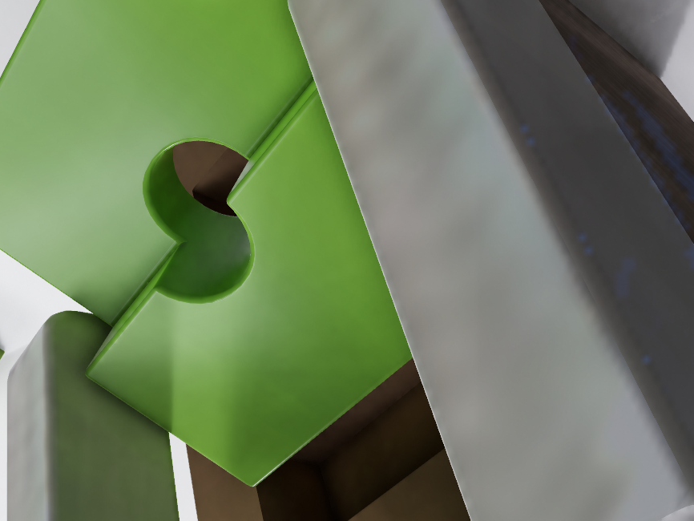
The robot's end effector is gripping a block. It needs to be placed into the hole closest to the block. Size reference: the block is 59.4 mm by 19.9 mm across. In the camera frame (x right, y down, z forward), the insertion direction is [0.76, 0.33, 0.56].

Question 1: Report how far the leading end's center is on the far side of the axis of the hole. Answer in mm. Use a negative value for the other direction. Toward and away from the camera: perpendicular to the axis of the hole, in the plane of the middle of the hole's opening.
-7
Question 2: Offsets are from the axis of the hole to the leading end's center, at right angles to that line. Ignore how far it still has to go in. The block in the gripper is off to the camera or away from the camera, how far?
To the camera, 7 mm.
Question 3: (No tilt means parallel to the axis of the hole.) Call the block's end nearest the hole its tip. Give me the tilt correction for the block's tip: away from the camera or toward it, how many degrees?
Away from the camera, 24°
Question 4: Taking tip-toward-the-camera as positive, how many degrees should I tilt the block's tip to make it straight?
-24 degrees
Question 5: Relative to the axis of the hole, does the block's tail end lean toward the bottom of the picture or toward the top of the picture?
Up
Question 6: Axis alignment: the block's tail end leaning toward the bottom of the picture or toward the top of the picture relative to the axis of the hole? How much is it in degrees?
Up, 17°
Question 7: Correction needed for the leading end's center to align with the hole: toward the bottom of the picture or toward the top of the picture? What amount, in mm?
Down, 9 mm
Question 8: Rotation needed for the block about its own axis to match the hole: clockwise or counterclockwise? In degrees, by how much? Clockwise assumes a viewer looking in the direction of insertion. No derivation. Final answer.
Counterclockwise, 6°
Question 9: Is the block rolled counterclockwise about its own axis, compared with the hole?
No
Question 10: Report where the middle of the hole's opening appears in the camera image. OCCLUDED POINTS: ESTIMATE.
(388, 404)
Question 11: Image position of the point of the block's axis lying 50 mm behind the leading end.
(79, 106)
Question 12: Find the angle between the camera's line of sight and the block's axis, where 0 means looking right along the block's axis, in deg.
71°
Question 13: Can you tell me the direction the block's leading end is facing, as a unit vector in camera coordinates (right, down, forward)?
[0.80, 0.59, 0.14]
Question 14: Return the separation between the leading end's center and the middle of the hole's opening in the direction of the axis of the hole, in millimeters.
10 mm
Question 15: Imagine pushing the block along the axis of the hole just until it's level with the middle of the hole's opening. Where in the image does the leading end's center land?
(439, 351)
